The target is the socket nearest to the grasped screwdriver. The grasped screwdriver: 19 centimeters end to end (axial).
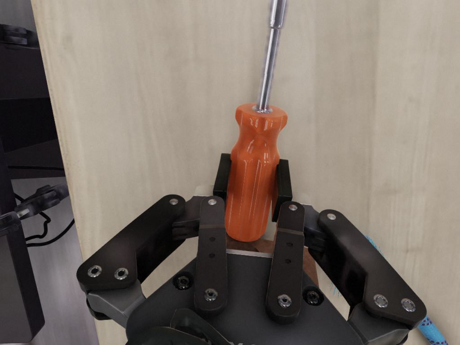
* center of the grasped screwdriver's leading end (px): (243, 231)
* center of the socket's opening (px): (239, 262)
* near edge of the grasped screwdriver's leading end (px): (239, 242)
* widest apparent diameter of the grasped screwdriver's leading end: 36 px
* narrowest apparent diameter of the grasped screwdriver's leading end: 22 px
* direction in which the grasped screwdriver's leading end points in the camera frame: [-0.10, 0.88, 0.46]
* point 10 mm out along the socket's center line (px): (242, 251)
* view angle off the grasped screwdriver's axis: 52°
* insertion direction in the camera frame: [-0.19, 0.80, 0.58]
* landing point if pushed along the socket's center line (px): (242, 235)
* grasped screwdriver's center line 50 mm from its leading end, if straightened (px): (261, 173)
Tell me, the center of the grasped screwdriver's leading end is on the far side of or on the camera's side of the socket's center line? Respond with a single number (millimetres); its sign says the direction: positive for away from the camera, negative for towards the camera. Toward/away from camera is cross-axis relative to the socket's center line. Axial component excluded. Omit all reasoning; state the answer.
+23
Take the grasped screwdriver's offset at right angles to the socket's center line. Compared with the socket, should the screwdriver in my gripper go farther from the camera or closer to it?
It should go closer to the camera.
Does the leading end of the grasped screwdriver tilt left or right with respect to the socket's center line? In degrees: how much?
right, 7°
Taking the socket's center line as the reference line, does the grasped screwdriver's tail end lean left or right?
left
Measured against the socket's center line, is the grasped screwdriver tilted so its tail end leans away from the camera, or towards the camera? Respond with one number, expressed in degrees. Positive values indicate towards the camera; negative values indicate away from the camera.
-6
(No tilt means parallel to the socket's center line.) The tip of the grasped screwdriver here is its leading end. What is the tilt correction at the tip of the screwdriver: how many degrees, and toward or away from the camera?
6° away from the camera
